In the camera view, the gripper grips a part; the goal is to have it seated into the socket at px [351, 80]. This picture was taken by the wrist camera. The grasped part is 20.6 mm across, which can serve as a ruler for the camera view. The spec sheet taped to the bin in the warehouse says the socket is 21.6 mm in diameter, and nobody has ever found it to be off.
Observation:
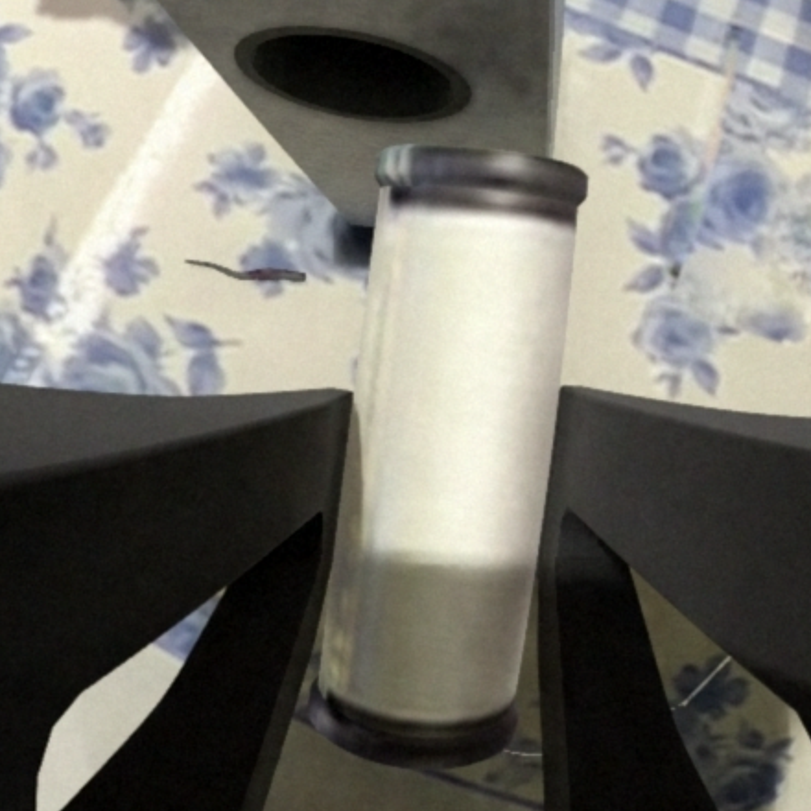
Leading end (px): (483, 163)
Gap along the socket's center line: 7.7 mm
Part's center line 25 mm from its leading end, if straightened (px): (449, 420)
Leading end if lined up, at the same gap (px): (338, 150)
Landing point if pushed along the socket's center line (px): (492, 90)

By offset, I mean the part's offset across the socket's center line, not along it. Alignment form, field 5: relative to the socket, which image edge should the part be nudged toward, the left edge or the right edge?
Left edge

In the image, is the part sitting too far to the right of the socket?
Yes

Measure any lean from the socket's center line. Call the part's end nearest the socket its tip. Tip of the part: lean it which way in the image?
Right

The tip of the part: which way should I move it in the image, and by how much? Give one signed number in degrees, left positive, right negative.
-2°

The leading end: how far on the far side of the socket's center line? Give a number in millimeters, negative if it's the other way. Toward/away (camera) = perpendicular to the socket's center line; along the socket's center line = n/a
-3.4

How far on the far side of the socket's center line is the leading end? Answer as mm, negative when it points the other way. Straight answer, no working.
-3.4

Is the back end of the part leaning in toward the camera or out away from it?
away

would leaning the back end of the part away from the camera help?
no
